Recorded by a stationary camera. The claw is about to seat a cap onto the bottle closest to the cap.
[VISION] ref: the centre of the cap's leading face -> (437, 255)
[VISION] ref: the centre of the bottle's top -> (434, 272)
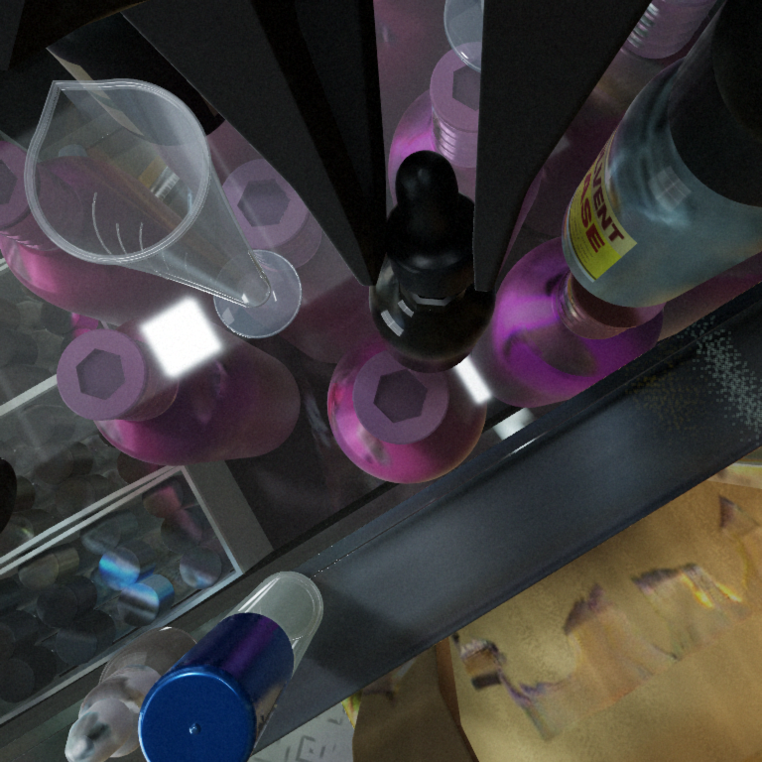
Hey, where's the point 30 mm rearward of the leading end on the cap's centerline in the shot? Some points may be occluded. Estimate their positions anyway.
(425, 181)
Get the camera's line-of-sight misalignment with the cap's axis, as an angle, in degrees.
28 degrees
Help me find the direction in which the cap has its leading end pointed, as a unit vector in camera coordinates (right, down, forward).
[0.16, 0.28, 0.95]
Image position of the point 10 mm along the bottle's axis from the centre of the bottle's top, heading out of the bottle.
(435, 261)
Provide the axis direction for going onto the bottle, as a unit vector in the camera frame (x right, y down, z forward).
[0.06, 0.08, 0.99]
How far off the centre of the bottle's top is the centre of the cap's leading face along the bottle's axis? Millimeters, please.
Unclear from nearly end-on: probably 0 to 14 mm. A look from the side would help.
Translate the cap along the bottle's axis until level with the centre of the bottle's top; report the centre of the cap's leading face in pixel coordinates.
(437, 263)
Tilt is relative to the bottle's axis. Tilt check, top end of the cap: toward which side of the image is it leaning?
Left
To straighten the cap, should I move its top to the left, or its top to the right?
Top to the right
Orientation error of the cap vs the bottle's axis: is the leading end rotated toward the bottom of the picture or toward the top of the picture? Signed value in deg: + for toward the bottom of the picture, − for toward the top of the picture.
12
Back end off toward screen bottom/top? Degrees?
Toward screen top, 12°
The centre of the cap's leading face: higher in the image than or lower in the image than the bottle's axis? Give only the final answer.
Higher
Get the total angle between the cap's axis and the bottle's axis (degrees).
13 degrees
